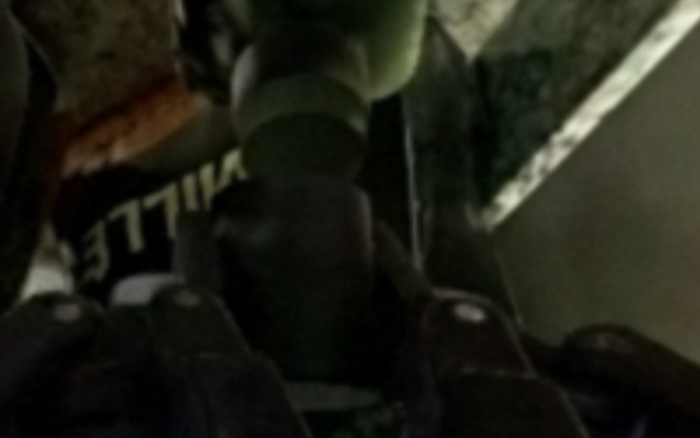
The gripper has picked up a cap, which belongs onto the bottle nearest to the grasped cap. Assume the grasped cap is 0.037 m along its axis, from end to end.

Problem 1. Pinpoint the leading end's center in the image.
[286, 205]

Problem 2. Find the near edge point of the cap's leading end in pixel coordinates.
[284, 172]

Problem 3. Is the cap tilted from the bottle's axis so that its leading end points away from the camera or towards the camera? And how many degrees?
towards, 18°

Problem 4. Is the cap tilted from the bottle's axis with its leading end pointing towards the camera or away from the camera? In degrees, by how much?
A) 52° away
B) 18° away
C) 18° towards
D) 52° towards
C

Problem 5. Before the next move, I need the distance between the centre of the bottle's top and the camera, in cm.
18.2 cm

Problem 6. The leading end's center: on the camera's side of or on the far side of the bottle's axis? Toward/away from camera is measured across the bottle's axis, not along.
camera's side

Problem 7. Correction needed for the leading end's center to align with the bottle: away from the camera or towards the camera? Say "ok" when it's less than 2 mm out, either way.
away

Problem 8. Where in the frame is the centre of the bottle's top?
[302, 157]

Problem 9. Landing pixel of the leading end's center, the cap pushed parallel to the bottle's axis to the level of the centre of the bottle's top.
[284, 132]
